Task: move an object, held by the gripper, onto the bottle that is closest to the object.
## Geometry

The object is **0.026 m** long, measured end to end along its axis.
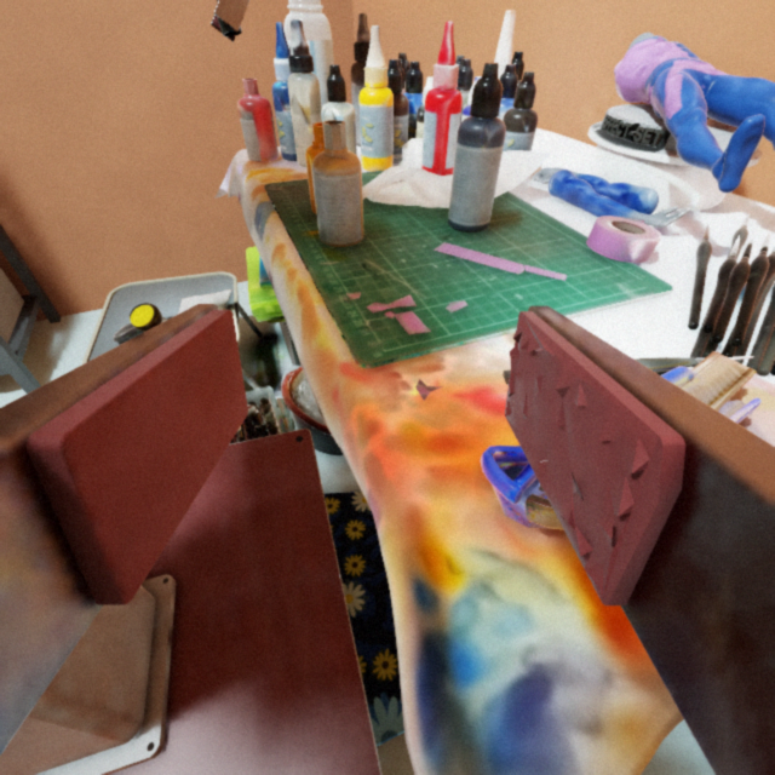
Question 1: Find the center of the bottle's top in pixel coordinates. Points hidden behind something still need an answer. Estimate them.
[249, 79]
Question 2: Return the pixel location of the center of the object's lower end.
[232, 33]
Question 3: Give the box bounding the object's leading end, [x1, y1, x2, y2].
[222, 30, 242, 37]
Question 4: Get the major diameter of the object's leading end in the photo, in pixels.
20 px
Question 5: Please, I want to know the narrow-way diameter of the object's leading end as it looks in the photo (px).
6 px
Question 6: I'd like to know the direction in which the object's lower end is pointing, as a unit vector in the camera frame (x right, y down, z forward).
[0.20, 0.85, 0.49]
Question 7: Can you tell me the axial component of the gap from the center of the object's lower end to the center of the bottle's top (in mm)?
36.1 mm
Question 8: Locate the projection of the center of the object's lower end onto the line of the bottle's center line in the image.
[241, 33]
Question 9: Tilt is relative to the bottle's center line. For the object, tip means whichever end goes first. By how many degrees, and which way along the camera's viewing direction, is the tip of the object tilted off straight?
17° toward the camera
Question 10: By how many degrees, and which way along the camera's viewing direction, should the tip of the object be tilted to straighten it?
17° away from the camera
